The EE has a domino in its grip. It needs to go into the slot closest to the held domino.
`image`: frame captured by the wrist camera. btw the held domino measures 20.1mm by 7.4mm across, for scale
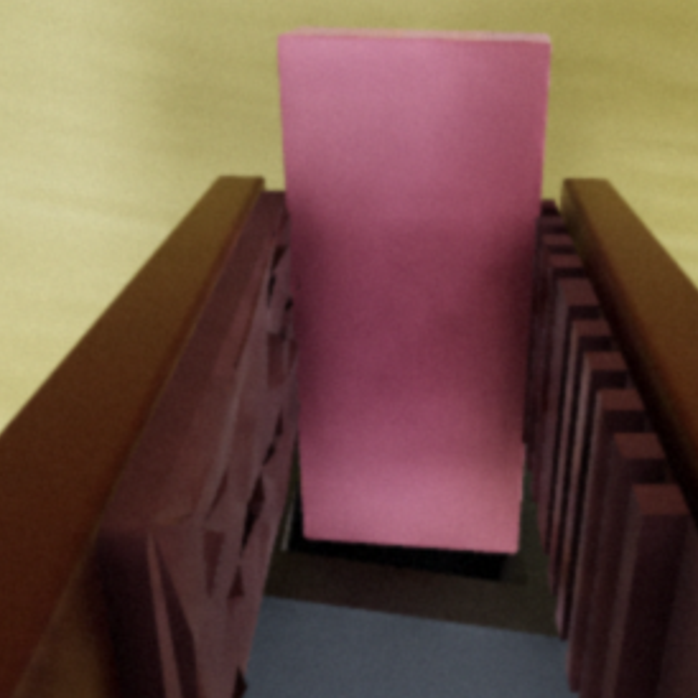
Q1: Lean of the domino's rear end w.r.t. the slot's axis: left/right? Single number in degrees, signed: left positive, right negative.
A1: 10

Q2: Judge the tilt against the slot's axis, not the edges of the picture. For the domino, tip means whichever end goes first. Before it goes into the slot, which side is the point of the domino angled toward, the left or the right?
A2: It's angled toward the right.

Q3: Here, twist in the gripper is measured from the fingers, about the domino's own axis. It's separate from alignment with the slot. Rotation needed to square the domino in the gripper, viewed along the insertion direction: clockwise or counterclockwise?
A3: Counterclockwise

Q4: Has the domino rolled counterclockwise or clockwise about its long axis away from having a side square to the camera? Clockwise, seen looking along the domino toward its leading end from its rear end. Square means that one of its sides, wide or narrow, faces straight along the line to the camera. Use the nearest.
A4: clockwise

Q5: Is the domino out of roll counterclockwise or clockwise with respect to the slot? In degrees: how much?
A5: clockwise, 6°

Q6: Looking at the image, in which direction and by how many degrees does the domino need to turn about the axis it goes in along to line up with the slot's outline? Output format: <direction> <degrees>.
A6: counterclockwise 6

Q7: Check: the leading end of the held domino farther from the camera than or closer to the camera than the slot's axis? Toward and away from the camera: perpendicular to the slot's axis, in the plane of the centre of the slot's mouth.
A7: closer

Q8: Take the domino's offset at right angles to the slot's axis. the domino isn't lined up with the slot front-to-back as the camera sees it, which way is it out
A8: forward, toward the camera

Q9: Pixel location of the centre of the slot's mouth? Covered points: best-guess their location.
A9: (407, 531)

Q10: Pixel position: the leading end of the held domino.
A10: (413, 523)

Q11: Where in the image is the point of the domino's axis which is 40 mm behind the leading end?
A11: (417, 103)

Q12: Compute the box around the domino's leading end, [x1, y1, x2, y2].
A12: [303, 495, 517, 555]

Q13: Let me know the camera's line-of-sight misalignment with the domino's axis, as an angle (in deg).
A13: 54°

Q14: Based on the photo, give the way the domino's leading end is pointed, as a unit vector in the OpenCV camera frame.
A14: [-0.02, 0.91, 0.41]

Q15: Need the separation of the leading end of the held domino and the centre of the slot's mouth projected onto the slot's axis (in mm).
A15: 4.4 mm

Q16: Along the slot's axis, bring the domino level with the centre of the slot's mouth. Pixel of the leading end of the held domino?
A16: (406, 559)
